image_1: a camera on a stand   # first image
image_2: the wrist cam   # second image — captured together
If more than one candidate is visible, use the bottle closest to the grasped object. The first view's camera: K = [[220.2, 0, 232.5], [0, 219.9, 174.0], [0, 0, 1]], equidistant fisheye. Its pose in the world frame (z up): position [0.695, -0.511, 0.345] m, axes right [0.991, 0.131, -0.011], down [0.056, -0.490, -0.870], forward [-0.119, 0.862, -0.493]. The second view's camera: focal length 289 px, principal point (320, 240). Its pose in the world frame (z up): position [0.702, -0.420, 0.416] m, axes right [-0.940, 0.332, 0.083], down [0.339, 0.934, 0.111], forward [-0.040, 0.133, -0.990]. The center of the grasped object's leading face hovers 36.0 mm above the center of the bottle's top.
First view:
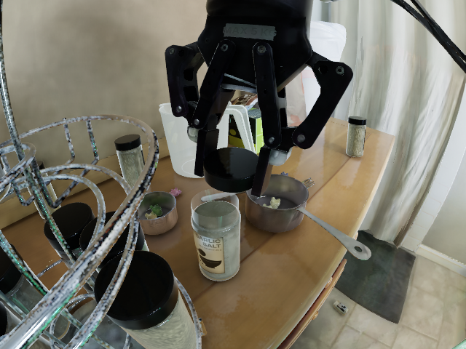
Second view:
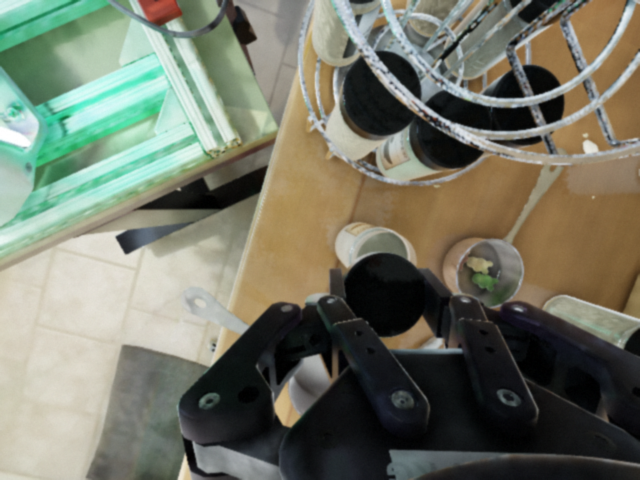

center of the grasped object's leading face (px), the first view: (232, 174)
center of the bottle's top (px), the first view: (215, 213)
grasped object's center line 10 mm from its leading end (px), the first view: (232, 163)
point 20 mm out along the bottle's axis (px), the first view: (214, 194)
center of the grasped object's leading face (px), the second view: (379, 291)
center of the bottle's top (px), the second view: (380, 259)
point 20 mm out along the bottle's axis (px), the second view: (390, 265)
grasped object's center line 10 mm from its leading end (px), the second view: (383, 294)
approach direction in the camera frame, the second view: [-0.08, -0.11, 0.99]
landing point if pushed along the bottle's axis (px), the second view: (364, 276)
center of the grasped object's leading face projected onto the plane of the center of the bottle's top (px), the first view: (232, 209)
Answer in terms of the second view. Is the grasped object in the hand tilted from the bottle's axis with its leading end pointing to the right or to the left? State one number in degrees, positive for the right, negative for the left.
+5
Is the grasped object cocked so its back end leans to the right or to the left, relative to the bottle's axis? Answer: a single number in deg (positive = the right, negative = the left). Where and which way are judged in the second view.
-5
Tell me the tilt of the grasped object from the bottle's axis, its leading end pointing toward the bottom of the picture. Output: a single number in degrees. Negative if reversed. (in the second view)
+6
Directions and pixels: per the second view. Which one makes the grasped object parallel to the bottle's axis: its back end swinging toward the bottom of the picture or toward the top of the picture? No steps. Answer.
down
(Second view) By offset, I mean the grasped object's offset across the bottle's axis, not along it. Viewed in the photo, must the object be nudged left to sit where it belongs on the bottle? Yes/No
No
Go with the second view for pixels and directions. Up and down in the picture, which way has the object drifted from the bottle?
Down
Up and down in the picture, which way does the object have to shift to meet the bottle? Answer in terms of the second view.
Up
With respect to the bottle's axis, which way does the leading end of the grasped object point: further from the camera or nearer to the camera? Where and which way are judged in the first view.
further
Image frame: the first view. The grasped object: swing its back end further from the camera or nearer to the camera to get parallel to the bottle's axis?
further
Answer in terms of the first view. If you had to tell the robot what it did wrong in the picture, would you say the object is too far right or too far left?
I'd say it's too far right.
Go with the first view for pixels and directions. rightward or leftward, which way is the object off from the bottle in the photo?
rightward
